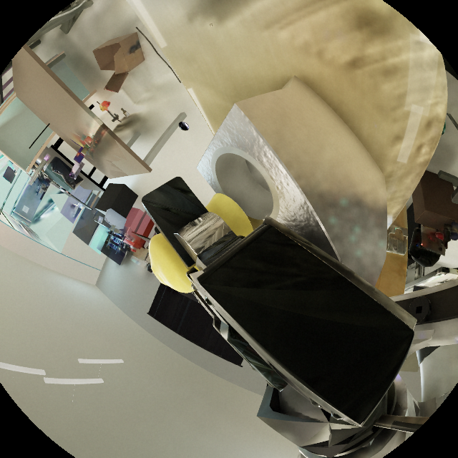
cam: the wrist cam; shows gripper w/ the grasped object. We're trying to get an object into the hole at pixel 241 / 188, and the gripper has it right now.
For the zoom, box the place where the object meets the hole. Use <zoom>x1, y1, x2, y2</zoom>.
<zoom>120, 150, 320, 350</zoom>
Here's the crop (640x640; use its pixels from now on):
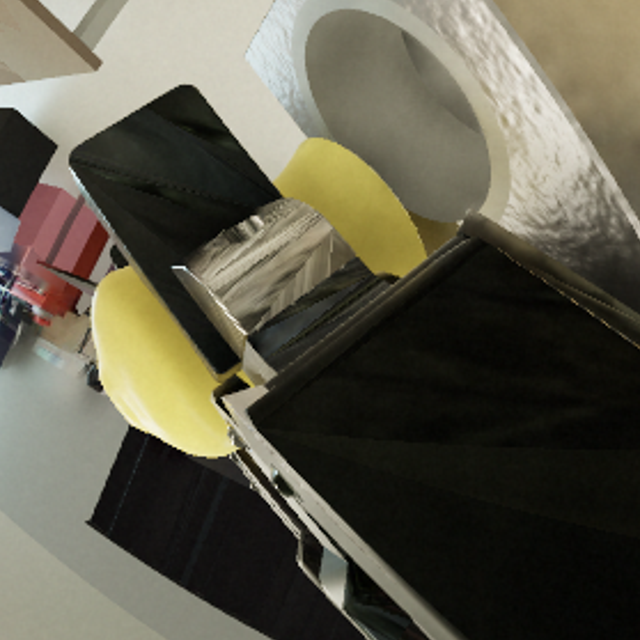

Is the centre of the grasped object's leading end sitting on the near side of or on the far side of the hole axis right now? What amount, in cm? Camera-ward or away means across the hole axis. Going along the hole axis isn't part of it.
far side, 2.1 cm

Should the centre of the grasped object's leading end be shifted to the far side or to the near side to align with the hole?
near side

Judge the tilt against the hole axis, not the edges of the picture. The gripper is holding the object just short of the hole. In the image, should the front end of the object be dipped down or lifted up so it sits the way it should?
up
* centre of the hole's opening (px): (389, 121)
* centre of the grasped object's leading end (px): (360, 224)
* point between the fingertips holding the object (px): (142, 182)
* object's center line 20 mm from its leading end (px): (266, 292)
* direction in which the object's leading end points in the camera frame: [0.75, -0.55, 0.37]

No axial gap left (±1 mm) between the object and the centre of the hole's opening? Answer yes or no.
no
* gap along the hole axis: 0.4 cm
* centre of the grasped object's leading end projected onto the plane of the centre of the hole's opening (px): (378, 209)
